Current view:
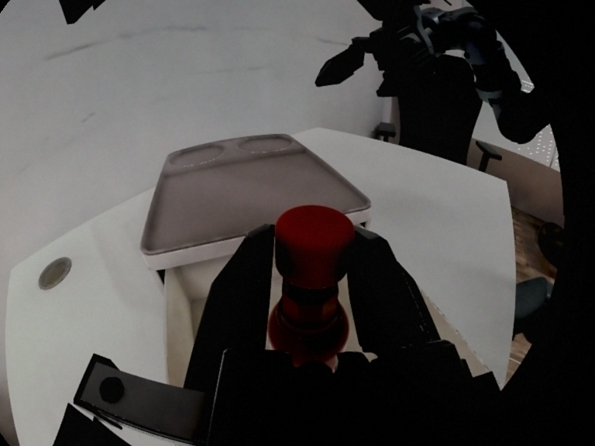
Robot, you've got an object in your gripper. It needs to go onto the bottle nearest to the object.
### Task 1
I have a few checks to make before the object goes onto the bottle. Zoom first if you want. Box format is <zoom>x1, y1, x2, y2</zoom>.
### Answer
<zoom>240, 210, 390, 360</zoom>
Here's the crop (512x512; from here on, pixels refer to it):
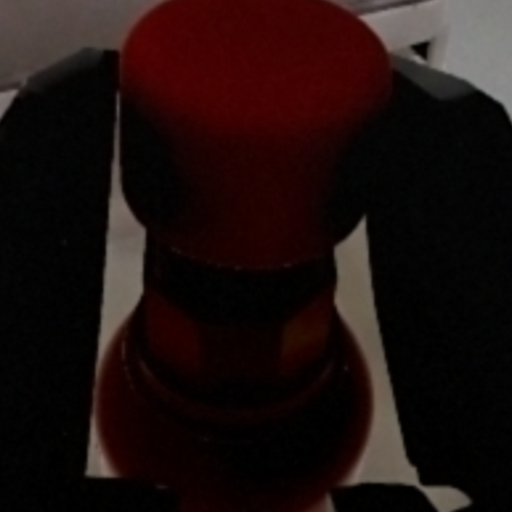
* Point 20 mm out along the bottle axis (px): (244, 125)
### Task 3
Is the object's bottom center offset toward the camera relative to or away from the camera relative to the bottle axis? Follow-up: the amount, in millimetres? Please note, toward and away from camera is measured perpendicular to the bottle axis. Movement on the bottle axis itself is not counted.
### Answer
Away, 5.4 mm
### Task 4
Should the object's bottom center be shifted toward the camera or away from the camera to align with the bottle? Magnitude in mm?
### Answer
Toward, 5.4 mm
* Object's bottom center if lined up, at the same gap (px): (241, 211)
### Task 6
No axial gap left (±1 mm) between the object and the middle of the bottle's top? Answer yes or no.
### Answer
No
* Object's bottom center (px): (245, 179)
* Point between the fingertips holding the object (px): (246, 66)
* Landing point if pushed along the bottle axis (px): (244, 217)
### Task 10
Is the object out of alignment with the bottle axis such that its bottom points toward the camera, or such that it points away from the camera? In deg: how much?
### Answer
Toward, 2°
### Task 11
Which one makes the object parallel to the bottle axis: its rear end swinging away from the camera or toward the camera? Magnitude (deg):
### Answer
Toward, 2°
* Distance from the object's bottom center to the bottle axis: 5.4 mm
